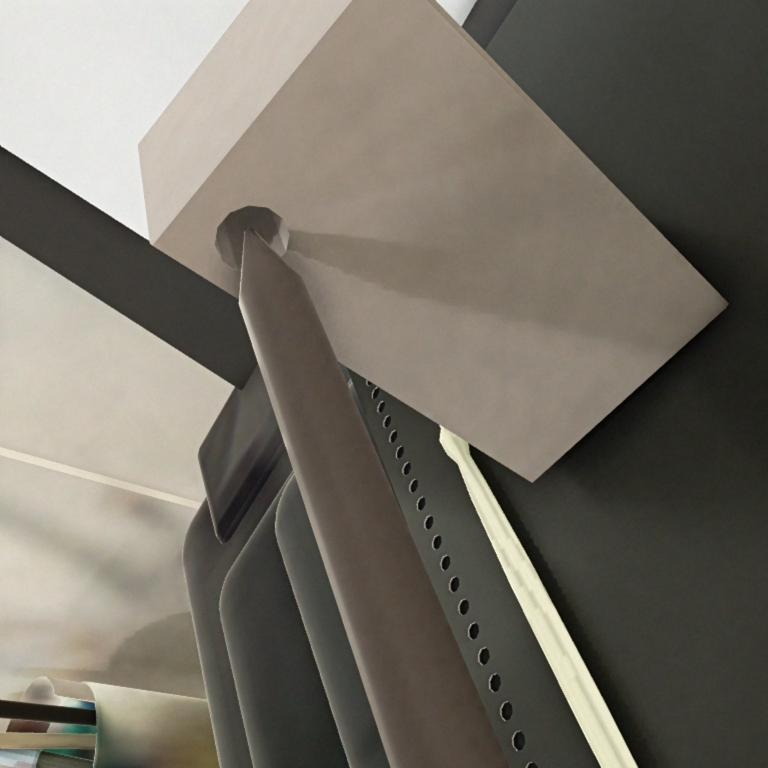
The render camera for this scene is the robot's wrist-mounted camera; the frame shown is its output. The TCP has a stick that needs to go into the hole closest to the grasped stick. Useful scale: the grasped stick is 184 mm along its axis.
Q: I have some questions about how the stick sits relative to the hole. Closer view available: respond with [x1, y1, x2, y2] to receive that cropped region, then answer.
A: [130, 150, 360, 380]
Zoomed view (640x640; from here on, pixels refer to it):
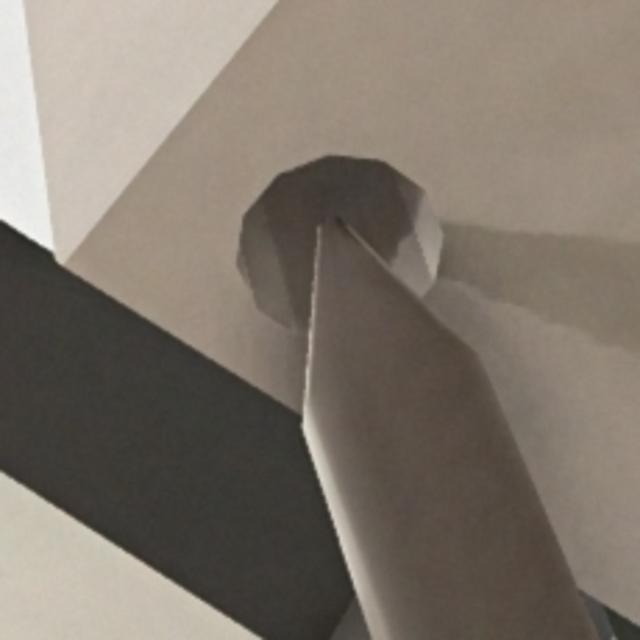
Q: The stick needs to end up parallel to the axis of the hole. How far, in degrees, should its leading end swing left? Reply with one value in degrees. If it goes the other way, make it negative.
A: -2
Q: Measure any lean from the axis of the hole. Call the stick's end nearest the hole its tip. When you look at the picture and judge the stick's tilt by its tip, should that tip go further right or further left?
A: The tip should go further right.
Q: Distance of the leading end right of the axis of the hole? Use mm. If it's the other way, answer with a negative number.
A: -0.1
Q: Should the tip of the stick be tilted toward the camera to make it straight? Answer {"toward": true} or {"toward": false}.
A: {"toward": false}
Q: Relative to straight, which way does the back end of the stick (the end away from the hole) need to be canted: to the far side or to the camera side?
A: Camera side
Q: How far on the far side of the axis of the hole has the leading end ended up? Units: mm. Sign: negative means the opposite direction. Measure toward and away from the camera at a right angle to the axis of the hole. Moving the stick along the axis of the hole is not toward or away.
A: -1.8
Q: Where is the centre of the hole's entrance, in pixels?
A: (340, 250)
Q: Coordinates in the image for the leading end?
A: (329, 222)
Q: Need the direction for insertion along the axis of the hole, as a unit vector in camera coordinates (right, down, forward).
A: [-0.26, -0.59, 0.77]
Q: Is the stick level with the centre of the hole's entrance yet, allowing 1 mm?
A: yes
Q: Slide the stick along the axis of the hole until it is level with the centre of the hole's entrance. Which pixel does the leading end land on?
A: (327, 217)
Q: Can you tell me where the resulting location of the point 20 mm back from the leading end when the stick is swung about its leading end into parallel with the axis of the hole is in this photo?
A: (399, 444)
